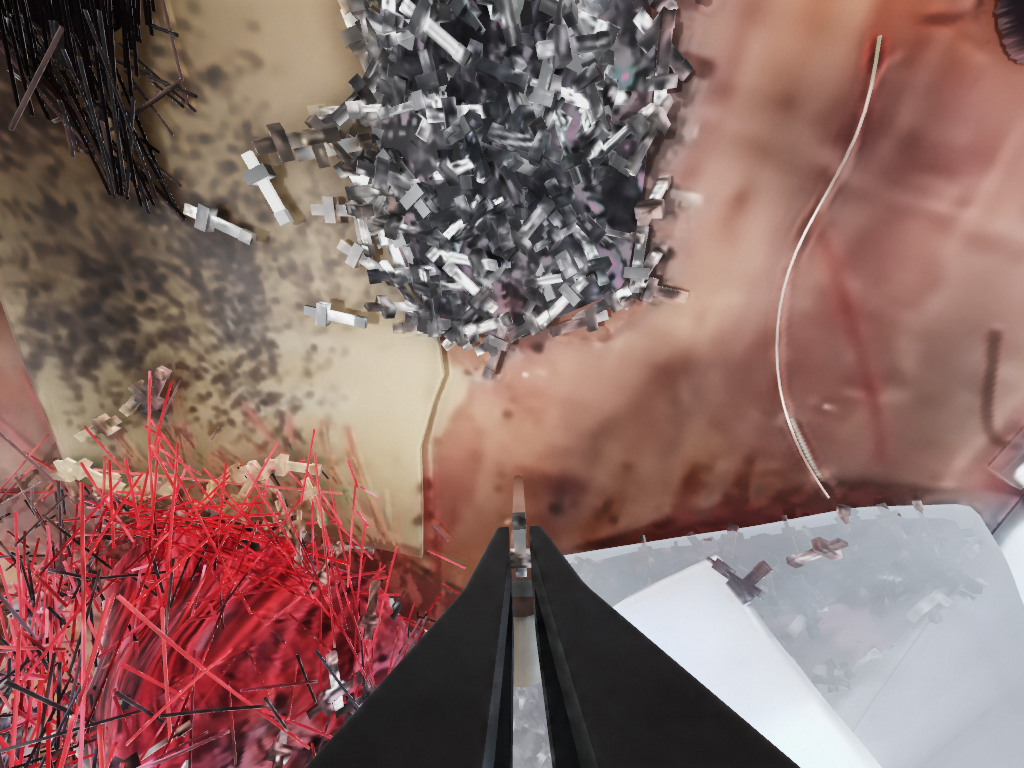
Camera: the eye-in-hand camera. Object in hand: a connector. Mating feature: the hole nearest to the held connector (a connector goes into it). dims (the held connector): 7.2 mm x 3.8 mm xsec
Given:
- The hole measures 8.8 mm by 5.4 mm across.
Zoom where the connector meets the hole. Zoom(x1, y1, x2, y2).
zoom(470, 510, 580, 620)
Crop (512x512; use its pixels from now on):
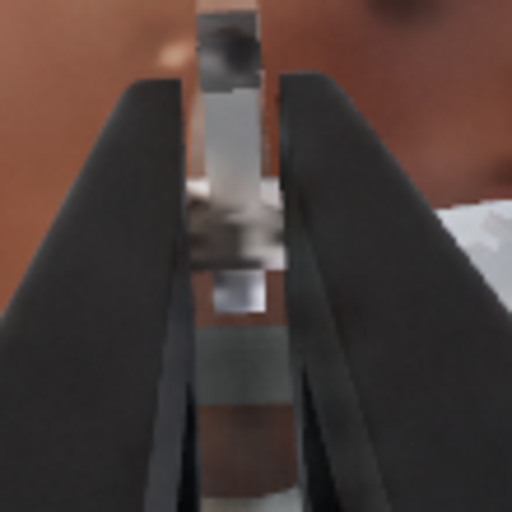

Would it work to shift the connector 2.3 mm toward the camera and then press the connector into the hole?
Yes. It's already straight, so go ahead.
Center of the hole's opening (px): (233, 364)
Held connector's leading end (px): (239, 303)
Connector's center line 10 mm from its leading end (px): (233, 168)
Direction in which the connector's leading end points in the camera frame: [0.04, 0.94, 0.34]
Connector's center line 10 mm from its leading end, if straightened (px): (234, 171)
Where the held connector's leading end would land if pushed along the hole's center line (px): (240, 331)
